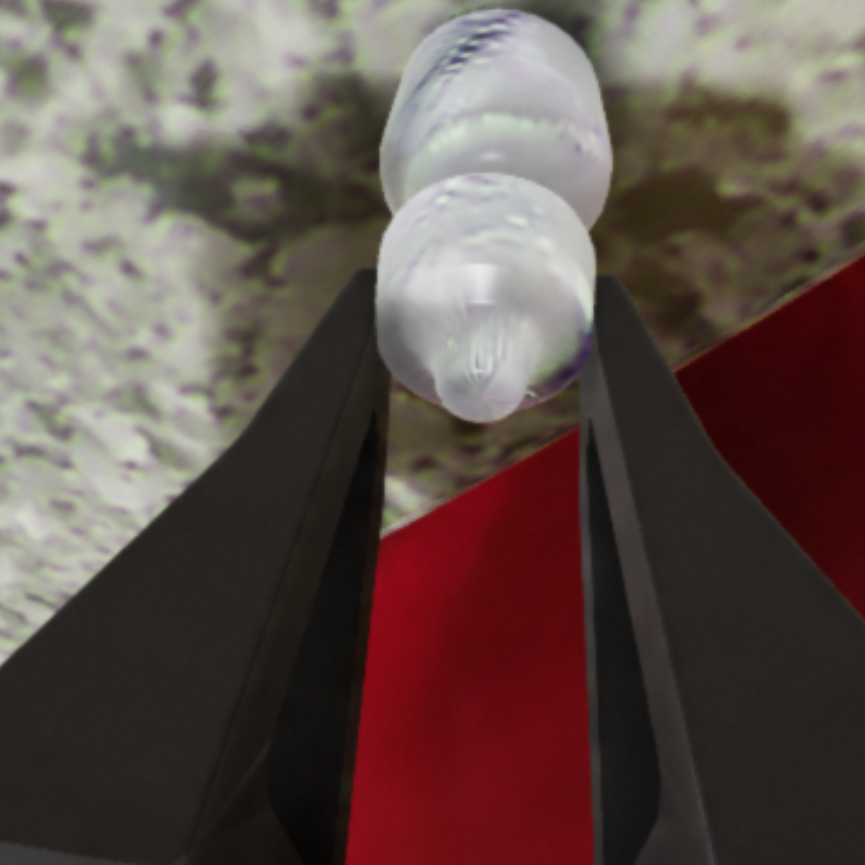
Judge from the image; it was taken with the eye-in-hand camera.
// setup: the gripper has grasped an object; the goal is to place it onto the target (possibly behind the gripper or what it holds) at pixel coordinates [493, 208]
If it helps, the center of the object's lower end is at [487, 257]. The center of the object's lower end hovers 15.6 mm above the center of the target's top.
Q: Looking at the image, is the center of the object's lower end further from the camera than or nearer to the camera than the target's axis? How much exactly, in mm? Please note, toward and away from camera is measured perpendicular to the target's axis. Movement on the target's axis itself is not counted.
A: nearer, 3.6 mm

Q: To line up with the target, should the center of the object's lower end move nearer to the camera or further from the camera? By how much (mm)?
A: further, 3.6 mm
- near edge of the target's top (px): [497, 145]
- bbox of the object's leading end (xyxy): [381, 169, 594, 336]
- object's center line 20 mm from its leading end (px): [480, 389]
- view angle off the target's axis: 32°
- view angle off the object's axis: 38°
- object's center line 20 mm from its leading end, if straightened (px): [480, 381]
